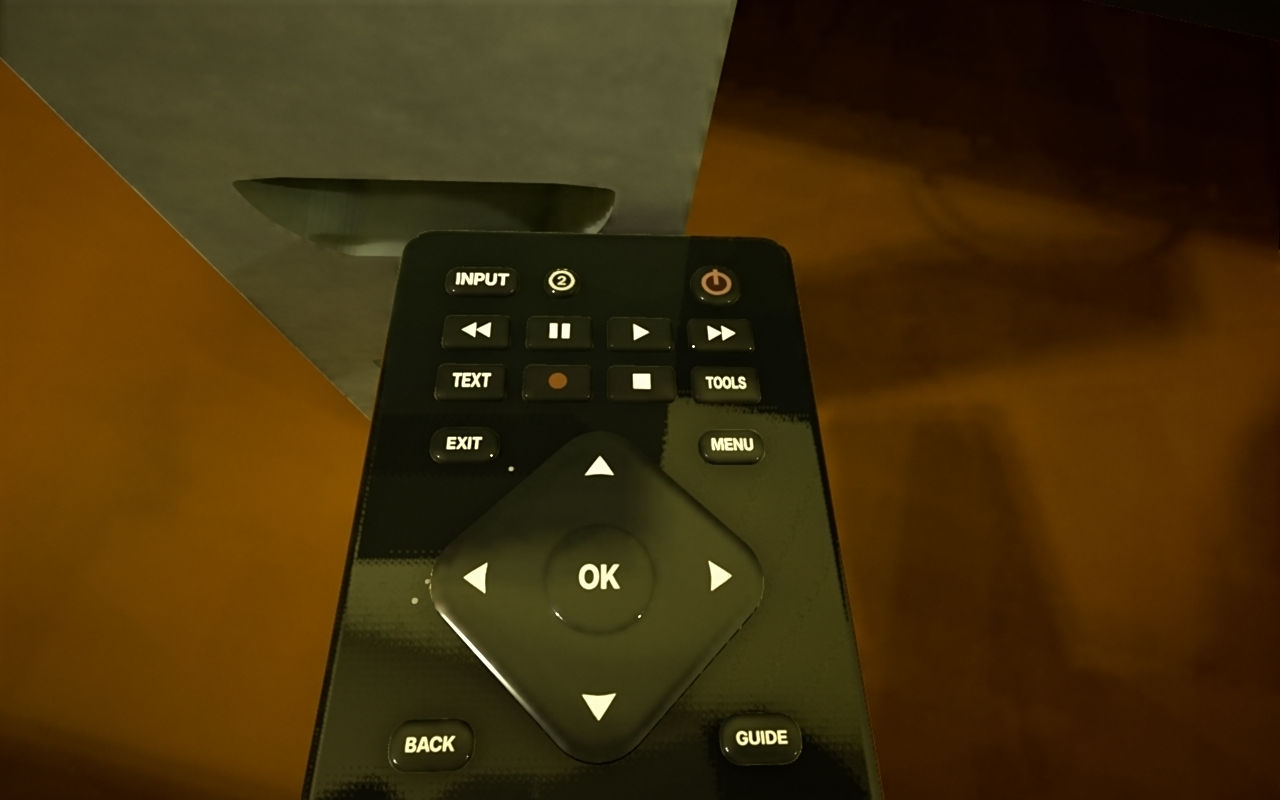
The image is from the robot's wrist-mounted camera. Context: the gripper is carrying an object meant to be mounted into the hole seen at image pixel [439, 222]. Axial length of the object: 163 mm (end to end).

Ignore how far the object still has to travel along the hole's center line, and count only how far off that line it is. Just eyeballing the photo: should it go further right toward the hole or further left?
It should go further left.
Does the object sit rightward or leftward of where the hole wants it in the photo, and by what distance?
Rightward, 25.3 mm
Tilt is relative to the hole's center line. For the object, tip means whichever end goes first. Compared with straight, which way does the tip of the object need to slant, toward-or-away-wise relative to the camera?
Toward the camera
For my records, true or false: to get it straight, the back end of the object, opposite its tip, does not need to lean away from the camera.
False
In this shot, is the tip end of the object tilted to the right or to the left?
It's tilted to the right.
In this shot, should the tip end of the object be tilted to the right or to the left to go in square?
It should be tilted to the left.
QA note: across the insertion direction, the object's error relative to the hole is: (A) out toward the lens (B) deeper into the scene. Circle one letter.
A
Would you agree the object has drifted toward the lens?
Yes
